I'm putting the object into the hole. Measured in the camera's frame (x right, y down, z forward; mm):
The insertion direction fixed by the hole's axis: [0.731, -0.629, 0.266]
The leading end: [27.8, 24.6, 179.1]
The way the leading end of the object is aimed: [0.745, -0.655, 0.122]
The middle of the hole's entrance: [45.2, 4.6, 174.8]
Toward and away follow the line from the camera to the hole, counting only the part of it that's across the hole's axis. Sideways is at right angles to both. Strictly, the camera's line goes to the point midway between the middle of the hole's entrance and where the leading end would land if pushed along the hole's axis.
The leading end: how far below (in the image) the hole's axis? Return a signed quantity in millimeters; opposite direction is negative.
+1.5
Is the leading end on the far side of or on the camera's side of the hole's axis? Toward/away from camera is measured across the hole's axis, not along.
Far side
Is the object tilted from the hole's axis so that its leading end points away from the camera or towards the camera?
Towards
